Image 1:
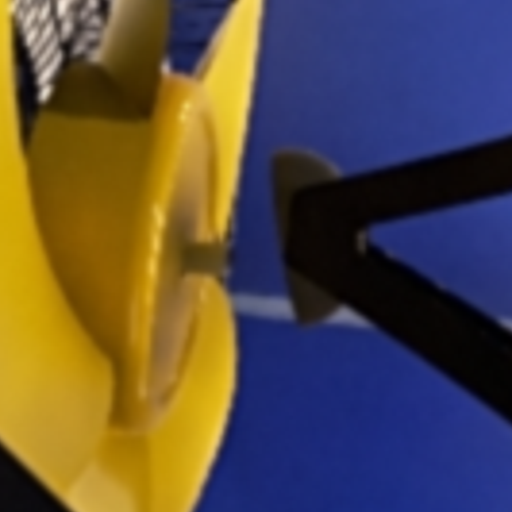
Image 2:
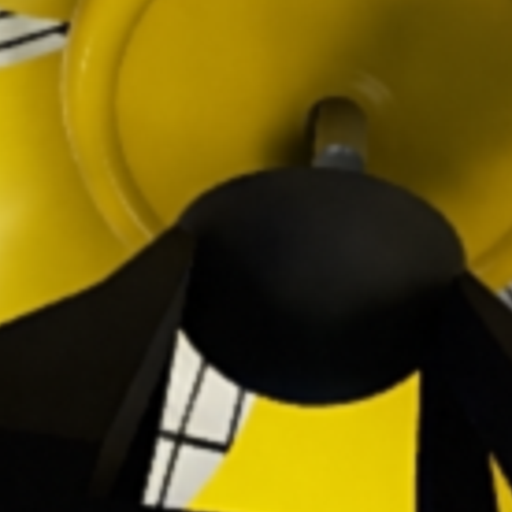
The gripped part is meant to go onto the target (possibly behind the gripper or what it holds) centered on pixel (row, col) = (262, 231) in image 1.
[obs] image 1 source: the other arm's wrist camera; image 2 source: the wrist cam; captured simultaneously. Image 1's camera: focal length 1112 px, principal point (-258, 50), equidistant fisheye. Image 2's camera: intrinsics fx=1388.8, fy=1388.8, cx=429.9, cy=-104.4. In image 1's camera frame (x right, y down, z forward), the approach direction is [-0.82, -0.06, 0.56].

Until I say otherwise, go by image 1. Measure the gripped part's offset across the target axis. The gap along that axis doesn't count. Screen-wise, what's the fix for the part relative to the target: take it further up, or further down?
Take it further down on the screen.
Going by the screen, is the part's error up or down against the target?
The error is up on the screen.
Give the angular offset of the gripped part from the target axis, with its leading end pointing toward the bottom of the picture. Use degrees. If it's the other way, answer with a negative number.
16
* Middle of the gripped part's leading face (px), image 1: (289, 239)
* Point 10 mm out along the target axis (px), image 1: (277, 267)
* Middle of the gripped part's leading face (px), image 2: (317, 262)
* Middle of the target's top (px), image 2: (339, 169)
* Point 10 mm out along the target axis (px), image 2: (335, 216)
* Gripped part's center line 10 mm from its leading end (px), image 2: (310, 333)
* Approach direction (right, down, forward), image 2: [-0.01, -0.39, 0.92]
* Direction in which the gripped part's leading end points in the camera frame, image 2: [0.03, -0.64, 0.77]
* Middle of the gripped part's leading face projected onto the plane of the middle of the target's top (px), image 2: (323, 205)
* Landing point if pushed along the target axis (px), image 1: (235, 233)
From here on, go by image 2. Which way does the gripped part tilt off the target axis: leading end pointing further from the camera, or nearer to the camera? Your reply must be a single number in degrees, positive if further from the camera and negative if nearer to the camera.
-17
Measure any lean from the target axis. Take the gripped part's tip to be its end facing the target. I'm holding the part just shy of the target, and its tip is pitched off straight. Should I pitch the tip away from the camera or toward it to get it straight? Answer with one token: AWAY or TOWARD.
AWAY
